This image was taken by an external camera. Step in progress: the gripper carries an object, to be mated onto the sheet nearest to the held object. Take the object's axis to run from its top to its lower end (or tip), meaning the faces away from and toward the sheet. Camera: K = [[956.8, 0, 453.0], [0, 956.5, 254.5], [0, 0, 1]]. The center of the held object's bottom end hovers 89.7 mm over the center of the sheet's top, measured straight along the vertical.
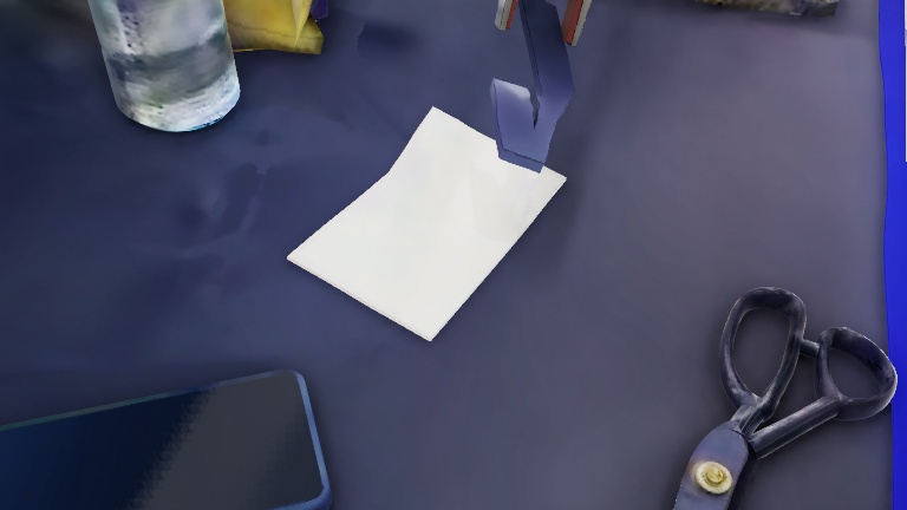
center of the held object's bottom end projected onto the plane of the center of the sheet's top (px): [517, 205]
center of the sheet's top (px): [433, 209]
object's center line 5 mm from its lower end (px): [536, 73]
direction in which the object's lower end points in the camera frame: [-0.27, 0.67, 0.70]
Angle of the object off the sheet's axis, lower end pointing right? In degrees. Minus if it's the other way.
-13
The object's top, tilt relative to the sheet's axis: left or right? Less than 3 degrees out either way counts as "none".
right
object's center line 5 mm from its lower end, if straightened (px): [534, 73]
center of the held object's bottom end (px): [533, 81]
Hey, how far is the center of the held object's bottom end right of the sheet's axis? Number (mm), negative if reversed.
49.8
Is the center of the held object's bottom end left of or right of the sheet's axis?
right
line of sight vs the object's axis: 57 degrees
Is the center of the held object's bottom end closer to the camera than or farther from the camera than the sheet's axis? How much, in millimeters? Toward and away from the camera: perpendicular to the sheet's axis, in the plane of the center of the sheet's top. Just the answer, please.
farther, 9.2 mm
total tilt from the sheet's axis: 13 degrees
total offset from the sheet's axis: 50.6 mm
